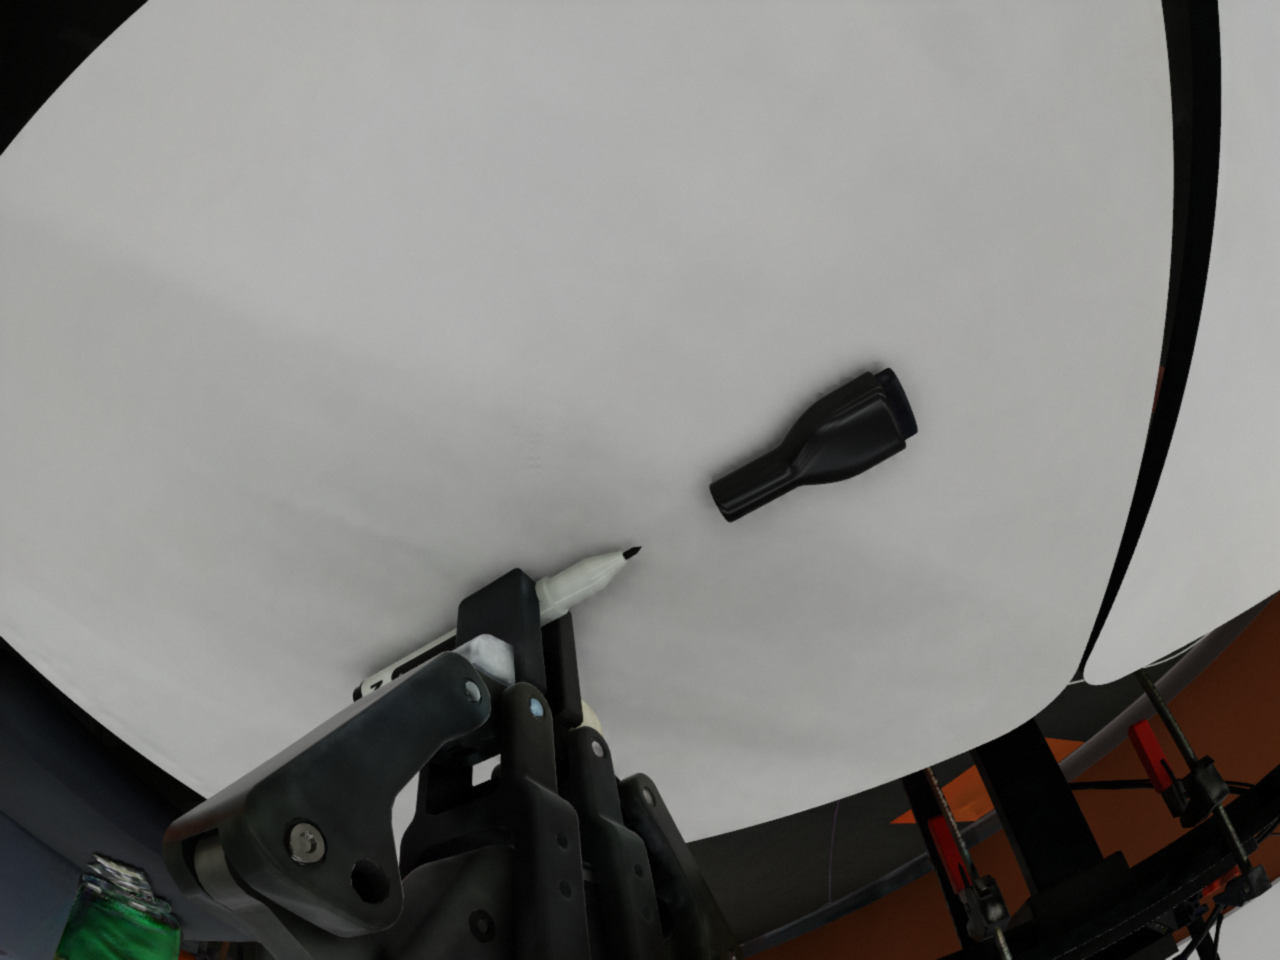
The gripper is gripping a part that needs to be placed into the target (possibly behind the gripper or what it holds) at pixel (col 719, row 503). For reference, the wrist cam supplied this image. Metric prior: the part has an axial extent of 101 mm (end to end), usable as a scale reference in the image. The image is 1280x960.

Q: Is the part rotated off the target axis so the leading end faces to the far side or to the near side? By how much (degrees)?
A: 2° to the far side

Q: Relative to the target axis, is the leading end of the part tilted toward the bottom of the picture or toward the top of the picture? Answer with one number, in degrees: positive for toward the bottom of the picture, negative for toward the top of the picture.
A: -2

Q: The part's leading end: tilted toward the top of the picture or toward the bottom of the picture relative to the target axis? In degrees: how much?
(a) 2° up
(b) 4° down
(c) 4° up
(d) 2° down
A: a

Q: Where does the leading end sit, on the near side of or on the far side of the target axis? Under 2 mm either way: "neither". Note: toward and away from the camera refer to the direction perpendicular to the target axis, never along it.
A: Far side

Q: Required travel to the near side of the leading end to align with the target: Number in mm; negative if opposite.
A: 3.8
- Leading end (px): [642, 546]
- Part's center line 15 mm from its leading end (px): [591, 575]
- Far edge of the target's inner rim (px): [722, 502]
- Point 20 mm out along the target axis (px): [644, 543]
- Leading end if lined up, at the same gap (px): [637, 547]
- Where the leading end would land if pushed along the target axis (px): [722, 503]
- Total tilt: 3°
